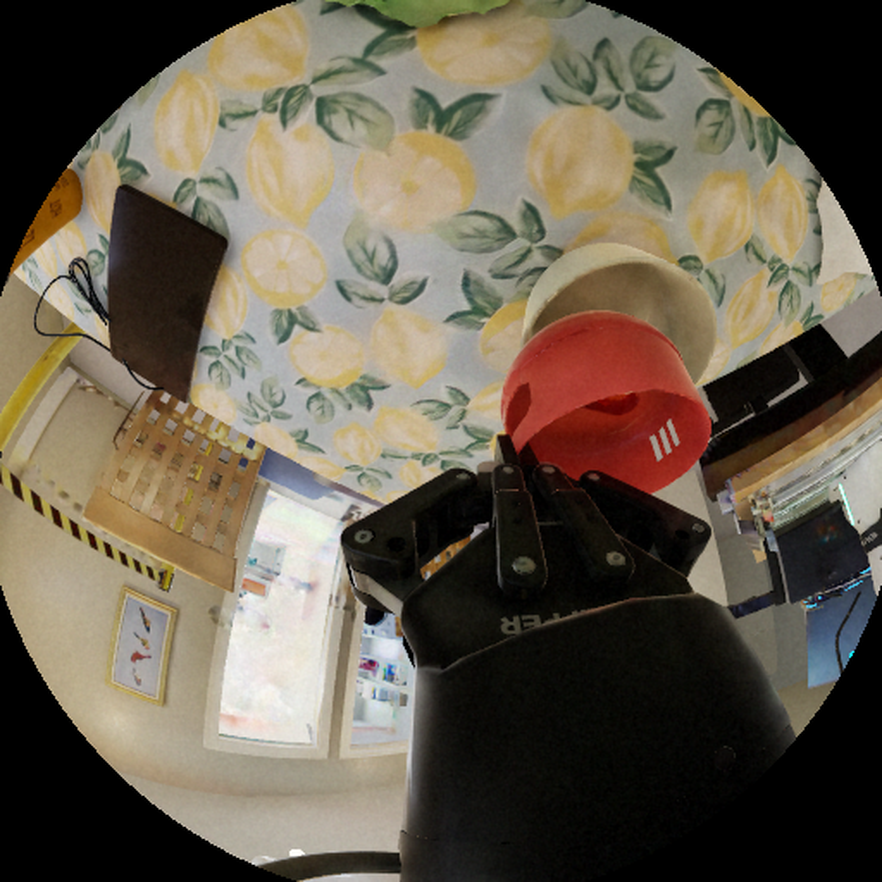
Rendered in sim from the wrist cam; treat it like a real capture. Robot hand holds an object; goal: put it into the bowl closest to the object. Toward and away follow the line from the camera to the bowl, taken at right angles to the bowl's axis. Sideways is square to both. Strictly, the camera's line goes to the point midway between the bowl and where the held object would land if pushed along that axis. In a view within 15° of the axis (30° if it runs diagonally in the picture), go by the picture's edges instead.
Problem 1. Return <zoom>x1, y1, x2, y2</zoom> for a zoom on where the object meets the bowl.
<zoom>310, 40, 770, 500</zoom>
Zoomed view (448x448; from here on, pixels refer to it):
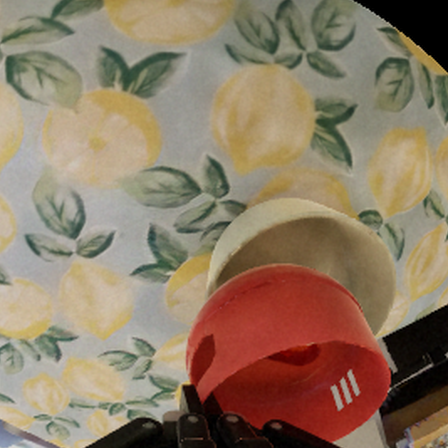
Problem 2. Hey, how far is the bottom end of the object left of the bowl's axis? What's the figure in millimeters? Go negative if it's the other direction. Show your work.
Leading end at (270, 329), bowl at (307, 312)
Gap along the axis ≈ 2.0 mm
Pushed straight in, it lands at (269, 327)
Its miss has a component of 41.1 px left
Scale that way ≈ 1.4 px/mm
Offset = 41.1 / 1.4 = 29.4 mm
Final answer: 29.4
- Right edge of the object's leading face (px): (339, 300)
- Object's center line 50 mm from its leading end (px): (288, 388)
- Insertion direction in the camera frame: [0.06, -0.81, 0.59]
